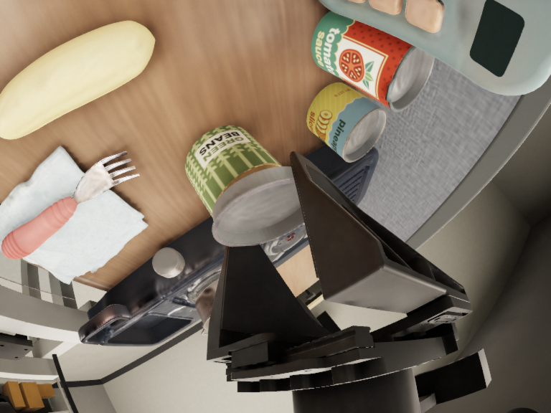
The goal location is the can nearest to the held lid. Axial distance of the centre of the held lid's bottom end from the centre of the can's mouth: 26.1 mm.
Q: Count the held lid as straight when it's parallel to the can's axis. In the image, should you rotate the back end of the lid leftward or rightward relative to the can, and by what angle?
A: Rightward, 14°
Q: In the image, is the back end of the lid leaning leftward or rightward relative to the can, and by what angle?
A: Leftward, 14°
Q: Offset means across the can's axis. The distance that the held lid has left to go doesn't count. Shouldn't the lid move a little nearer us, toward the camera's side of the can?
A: No
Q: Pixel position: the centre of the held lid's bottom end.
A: (263, 202)
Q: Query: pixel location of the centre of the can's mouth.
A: (252, 198)
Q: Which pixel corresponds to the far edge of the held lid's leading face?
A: (277, 220)
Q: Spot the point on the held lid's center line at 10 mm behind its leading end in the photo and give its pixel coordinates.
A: (270, 217)
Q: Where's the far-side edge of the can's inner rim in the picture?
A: (264, 212)
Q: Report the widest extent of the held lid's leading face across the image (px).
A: 106 px
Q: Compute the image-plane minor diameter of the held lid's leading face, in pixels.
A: 53 px
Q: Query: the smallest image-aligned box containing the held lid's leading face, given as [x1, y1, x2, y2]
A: [212, 166, 311, 230]
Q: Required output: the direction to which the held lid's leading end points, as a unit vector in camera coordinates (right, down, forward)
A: [-0.36, -0.81, 0.46]
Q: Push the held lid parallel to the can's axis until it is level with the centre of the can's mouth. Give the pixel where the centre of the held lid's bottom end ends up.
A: (240, 173)
